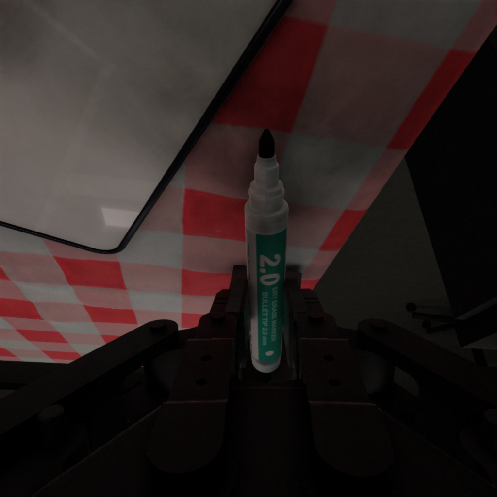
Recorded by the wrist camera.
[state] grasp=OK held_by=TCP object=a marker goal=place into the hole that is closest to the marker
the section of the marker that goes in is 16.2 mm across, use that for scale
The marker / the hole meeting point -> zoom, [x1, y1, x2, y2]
[190, 280, 330, 420]
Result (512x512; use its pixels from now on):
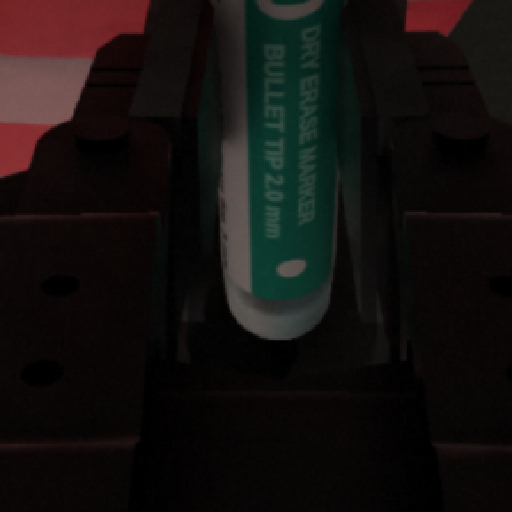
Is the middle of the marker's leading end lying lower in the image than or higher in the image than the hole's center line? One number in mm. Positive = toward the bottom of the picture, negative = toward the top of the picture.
-4
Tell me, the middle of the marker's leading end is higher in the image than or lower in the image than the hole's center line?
Higher
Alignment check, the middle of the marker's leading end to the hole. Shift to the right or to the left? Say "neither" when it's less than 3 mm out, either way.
Left
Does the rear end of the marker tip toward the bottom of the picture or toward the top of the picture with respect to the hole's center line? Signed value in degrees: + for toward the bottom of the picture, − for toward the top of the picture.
-20
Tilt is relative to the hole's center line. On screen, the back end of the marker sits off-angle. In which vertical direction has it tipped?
Up
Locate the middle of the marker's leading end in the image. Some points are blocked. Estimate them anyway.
[278, 297]
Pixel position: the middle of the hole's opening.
[242, 337]
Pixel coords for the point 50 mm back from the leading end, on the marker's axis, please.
[278, 65]
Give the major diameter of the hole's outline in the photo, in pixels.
117 px
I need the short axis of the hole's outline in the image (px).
112 px
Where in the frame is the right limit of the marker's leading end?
[329, 297]
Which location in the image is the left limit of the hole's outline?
[186, 337]
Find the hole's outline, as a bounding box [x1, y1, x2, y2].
[186, 280, 299, 396]
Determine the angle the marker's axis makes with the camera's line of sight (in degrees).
33 deg
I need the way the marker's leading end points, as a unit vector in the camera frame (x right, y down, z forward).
[0.03, 0.78, 0.63]
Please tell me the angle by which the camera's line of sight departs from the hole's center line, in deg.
12 deg
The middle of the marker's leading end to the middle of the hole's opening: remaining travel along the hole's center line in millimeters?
Can't tell exactly from nearly end-on: roughly 0 to 10 mm. A look from the side would help.
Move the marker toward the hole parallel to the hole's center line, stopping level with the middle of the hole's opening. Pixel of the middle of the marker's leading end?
[277, 308]
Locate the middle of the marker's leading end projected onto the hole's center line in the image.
[242, 326]
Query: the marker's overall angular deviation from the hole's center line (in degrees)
20 deg
